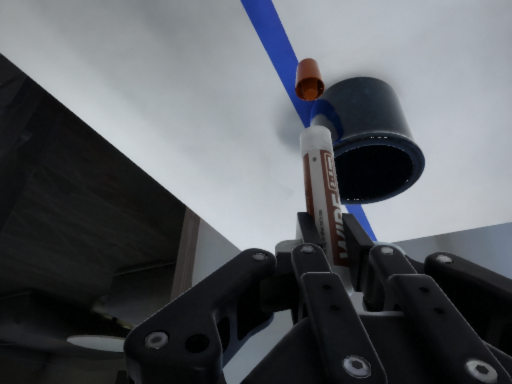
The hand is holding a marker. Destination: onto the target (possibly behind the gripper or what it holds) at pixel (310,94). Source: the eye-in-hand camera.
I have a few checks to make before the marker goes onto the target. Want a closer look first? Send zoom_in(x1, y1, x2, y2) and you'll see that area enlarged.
zoom_in(260, 60, 390, 190)
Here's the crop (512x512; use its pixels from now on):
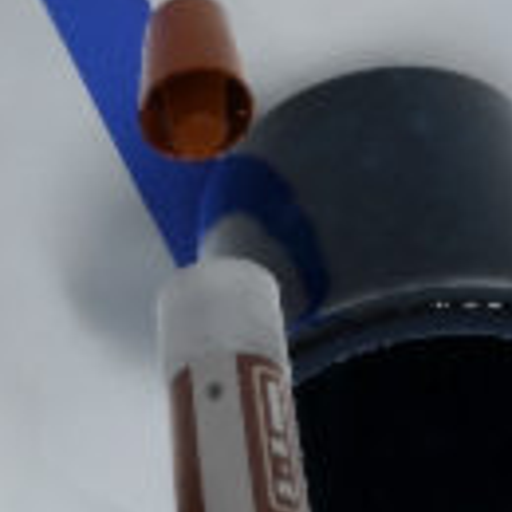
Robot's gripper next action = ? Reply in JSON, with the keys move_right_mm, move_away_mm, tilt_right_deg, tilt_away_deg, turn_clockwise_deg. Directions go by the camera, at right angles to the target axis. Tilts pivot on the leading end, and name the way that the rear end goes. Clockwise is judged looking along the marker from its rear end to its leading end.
{"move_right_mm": -0.3, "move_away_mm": -4.8, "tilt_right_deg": -1, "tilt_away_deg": -5, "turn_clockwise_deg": 0}
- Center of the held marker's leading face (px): (216, 297)
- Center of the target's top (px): (198, 137)
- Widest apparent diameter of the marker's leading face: 122 px
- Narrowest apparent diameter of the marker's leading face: 77 px
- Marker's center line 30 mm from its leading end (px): (236, 466)
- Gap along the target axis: 31 mm
